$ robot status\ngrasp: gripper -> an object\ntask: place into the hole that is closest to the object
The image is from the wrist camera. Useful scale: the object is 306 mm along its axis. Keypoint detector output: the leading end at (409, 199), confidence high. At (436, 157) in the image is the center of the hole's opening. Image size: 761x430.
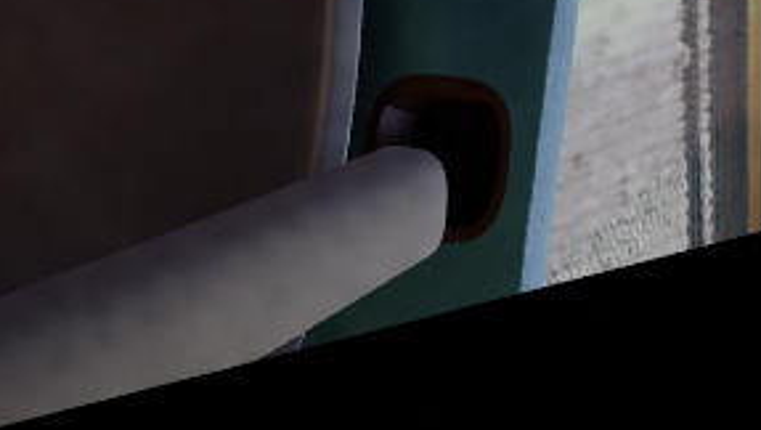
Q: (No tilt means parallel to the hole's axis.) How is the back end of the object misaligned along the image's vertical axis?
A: Tilted down

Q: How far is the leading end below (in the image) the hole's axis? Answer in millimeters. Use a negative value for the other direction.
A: 5

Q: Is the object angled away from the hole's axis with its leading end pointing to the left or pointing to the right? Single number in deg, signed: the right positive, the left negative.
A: 14.1

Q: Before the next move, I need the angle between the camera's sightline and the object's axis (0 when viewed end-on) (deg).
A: 26.6 degrees

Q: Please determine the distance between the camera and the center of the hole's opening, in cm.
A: 19.1 cm

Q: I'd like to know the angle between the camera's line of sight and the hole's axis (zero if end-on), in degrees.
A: 9.4 degrees

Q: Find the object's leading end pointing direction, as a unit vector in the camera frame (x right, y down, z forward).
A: [0.33, -0.06, 0.94]

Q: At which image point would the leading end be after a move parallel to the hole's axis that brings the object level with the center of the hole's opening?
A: (455, 200)
